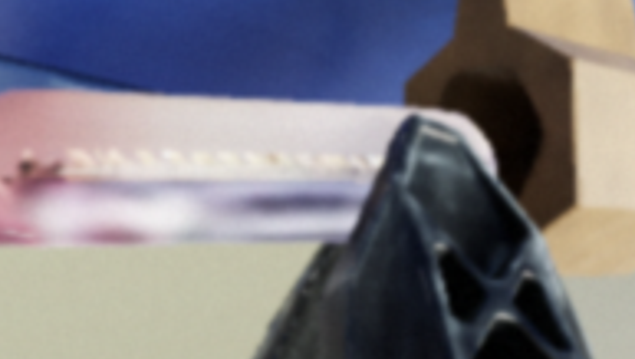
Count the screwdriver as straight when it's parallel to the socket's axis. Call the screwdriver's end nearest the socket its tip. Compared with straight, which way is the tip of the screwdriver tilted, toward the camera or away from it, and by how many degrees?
Toward the camera, 8°

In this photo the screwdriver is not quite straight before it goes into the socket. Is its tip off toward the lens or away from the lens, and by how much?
Toward the lens, 8°

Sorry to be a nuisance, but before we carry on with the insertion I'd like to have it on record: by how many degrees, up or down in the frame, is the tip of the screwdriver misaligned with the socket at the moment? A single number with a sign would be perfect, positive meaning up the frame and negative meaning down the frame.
+3°

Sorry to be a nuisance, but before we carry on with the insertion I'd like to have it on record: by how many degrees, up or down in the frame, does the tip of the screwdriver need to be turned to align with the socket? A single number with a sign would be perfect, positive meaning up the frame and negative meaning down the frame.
-3°

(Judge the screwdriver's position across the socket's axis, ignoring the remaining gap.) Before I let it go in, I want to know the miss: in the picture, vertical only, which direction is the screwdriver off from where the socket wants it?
Down

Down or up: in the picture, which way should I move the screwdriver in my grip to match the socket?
up
